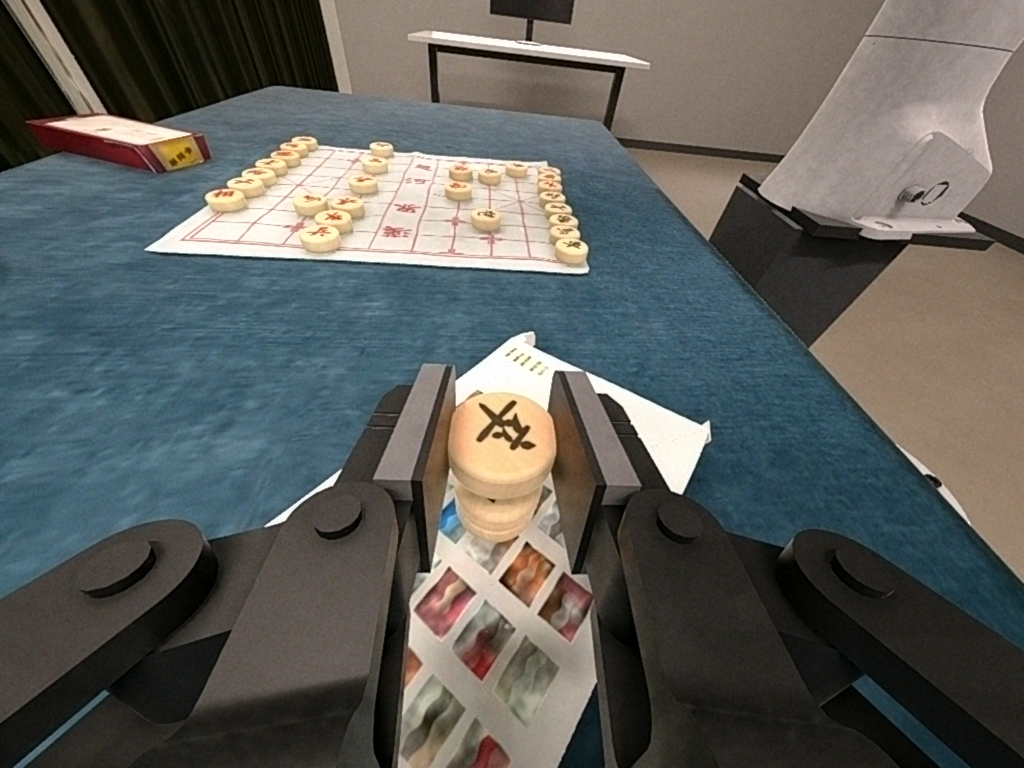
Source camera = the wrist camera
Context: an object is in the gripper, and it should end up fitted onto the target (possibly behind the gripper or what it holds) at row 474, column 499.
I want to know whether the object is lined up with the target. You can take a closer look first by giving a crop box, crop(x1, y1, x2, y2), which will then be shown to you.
crop(390, 380, 590, 580)
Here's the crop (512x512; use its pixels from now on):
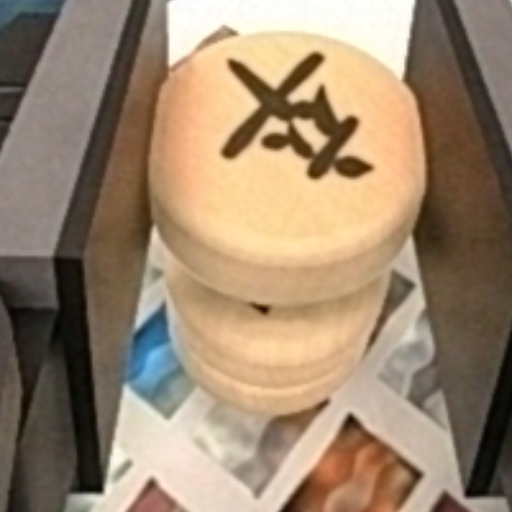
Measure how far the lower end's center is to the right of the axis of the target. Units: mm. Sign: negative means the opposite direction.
-0.3
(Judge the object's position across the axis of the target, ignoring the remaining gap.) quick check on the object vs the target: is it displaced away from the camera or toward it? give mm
toward the camera, 2.8 mm
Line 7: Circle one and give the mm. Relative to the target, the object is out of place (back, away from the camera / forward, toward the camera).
Forward, toward the camera, 2.8 mm
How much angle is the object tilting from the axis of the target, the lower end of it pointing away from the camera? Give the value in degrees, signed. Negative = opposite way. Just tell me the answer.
-3
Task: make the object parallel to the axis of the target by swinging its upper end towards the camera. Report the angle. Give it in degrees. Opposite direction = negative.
3
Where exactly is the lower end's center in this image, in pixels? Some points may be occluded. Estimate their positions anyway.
(283, 188)
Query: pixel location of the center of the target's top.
(279, 242)
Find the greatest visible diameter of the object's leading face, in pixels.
268 px
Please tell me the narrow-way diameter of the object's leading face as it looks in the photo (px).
225 px
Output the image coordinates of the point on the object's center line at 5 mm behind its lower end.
(286, 156)
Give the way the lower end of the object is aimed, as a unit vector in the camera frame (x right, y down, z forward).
[-0.08, 0.72, 0.69]
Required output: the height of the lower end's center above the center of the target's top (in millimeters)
15.8 mm
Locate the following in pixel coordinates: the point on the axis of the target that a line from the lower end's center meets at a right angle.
(289, 164)
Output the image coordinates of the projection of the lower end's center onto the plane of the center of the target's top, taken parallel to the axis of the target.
(274, 265)
